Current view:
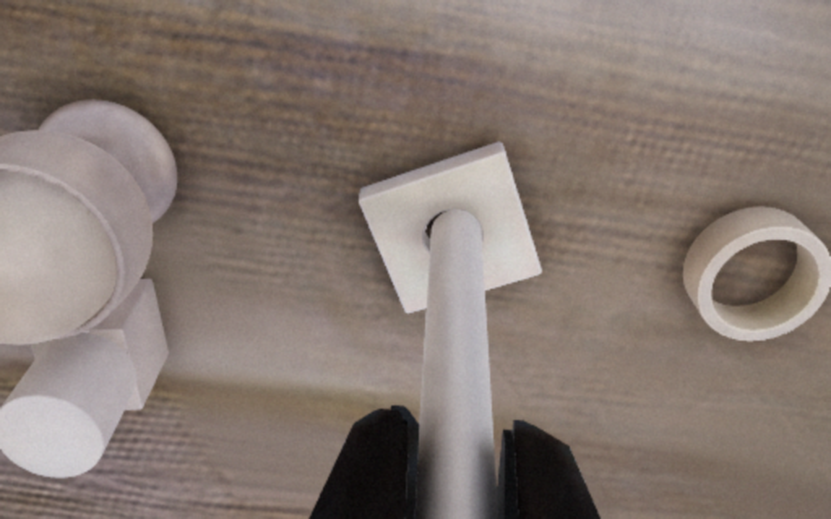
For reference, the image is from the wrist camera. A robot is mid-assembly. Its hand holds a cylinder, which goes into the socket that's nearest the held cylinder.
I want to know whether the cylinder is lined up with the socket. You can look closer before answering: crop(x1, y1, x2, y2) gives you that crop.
crop(360, 150, 560, 350)
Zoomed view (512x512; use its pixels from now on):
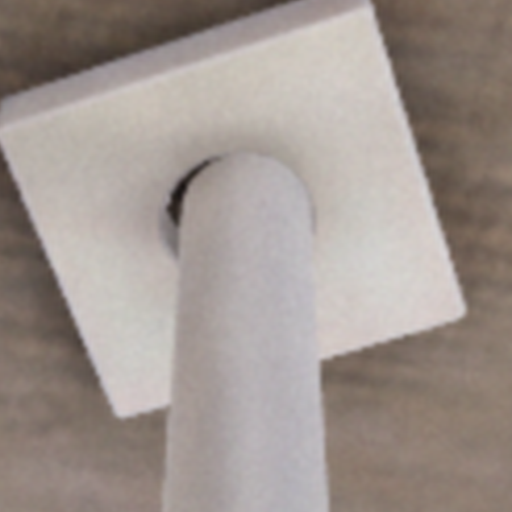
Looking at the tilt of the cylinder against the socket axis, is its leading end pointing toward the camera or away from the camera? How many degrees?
0°
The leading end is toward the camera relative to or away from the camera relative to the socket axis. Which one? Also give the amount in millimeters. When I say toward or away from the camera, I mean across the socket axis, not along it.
toward, 3.2 mm
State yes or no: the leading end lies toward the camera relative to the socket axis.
yes
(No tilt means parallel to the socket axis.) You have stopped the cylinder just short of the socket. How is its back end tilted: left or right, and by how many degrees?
Left, 2°
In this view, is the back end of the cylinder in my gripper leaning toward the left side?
Yes
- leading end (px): (245, 210)
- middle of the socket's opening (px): (237, 222)
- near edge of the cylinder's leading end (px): (239, 153)
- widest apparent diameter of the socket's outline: 146 px
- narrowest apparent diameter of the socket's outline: 128 px
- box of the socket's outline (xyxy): [164, 157, 310, 285]
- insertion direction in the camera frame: [-0.01, -0.48, 0.88]
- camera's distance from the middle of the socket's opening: 23.1 cm
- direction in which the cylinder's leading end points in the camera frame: [0.03, -0.49, 0.87]
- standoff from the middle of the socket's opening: 3.4 mm
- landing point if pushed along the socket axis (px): (244, 197)
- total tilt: 2°
